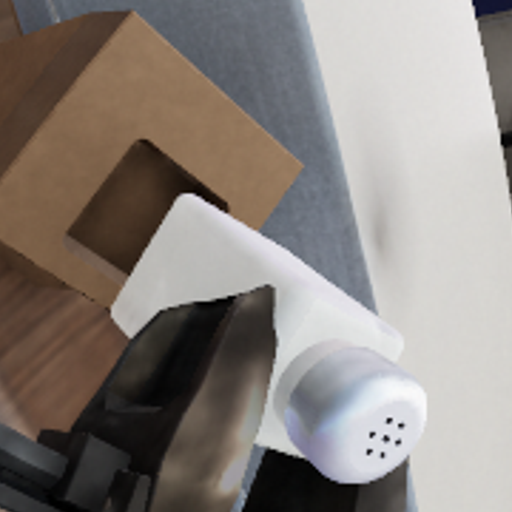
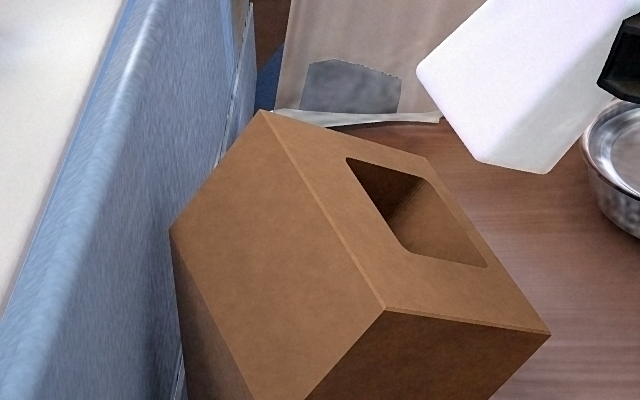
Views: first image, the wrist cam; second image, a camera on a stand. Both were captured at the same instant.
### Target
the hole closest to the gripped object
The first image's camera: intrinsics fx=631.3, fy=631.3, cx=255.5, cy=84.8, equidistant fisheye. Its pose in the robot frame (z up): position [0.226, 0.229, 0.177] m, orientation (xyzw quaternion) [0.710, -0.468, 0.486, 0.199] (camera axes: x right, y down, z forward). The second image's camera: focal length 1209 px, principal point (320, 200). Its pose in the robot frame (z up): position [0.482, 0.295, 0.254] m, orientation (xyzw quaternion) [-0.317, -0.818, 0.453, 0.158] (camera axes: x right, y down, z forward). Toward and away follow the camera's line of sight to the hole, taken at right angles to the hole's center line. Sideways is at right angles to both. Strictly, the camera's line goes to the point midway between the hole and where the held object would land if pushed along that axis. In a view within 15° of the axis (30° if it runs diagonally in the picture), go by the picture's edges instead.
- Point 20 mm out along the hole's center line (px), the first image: (175, 248)
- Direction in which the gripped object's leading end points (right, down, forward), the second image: [-0.61, 0.66, 0.44]
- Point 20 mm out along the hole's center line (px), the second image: (461, 161)
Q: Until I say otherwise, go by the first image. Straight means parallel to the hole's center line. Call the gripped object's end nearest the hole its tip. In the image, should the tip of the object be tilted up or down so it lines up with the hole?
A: up
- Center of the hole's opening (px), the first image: (149, 225)
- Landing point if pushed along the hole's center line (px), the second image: (414, 199)
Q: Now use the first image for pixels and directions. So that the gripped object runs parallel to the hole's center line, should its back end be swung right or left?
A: Right
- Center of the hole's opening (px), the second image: (417, 212)
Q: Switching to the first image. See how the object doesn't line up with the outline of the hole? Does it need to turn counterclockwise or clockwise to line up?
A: clockwise
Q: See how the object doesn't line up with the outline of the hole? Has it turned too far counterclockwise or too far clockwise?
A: counterclockwise
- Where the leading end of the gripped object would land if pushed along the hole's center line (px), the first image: (158, 245)
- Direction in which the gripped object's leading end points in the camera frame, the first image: [-0.44, -0.06, 0.90]
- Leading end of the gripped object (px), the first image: (199, 281)
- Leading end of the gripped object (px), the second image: (477, 126)
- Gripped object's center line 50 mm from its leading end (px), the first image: (301, 370)
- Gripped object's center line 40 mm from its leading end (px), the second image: (578, 20)
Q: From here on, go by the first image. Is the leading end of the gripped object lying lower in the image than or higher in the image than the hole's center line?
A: Lower
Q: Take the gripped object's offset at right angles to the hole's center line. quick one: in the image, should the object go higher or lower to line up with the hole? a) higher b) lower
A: a
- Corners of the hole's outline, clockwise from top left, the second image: (341, 155), (427, 179), (492, 269), (405, 252)
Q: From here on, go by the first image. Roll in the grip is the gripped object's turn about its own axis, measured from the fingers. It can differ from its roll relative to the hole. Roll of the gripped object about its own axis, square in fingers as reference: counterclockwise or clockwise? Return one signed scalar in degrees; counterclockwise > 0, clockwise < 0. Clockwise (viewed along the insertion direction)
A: 7
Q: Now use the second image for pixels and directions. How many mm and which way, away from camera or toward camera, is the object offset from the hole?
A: 6.0 mm away from the camera.
